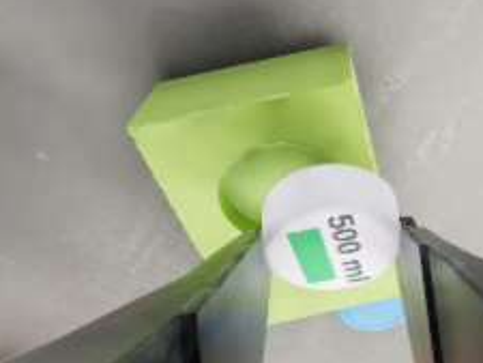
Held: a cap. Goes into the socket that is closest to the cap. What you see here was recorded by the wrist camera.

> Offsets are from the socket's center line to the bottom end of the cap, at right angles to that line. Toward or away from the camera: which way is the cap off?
Toward the camera

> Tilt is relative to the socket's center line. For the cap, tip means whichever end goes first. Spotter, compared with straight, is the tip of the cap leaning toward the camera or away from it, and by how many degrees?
Toward the camera, 8°

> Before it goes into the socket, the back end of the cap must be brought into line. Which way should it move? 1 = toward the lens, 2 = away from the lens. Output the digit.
1

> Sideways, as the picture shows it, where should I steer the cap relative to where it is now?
Further left
